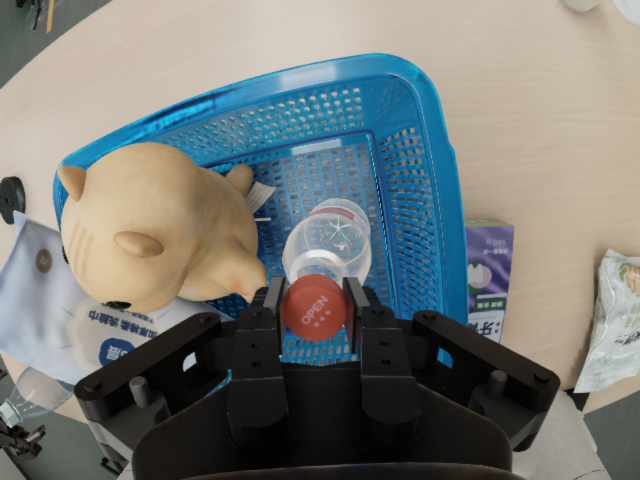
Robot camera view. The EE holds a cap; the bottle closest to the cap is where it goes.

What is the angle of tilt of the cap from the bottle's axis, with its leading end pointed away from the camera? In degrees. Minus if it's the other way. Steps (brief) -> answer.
Leading end at x=315, y=302
10 mm back along its center line: x=315, y=310
If it were straight, that would be at x=311, y=310
The difference has a component of 1.5 px nearer to the camera
At about 1.93 px/mm, that's 1.5 / 1.93 = 0.8 mm
Its tail end leans asin(0.8 / 10) = 5° that way, so its leading end points further from the camera
So: 5
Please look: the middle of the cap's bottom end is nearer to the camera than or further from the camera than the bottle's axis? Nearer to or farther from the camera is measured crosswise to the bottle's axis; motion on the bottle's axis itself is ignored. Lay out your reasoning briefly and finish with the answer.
Leading end at x=315, y=302, bottle at x=319, y=278
Gap along the axis ≈ 18.2 mm
Pushed straight on, it lands at x=319, y=288
Its miss has a component of 8.7 px further from the camera
Scale that way ≈ 1.72 px/mm
Offset = 8.7 / 1.72 = 5.1 mm
So: Further
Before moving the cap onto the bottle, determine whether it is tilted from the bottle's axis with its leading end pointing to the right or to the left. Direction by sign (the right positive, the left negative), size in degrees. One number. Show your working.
Leading end at x=315, y=302
10 mm back along its center line: x=315, y=310
If it were straight, that would be at x=311, y=310
The difference has a component of 3.2 px to the right
At about 2.19 px/mm, that's 3.2 / 2.19 = 1.5 mm
Its tail end leans asin(1.5 / 10) = 9° that way, so its leading end points to the left
So: -9
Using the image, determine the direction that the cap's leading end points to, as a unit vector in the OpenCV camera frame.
[-0.03, -0.20, 0.98]
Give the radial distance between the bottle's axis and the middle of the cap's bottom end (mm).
5.5 mm
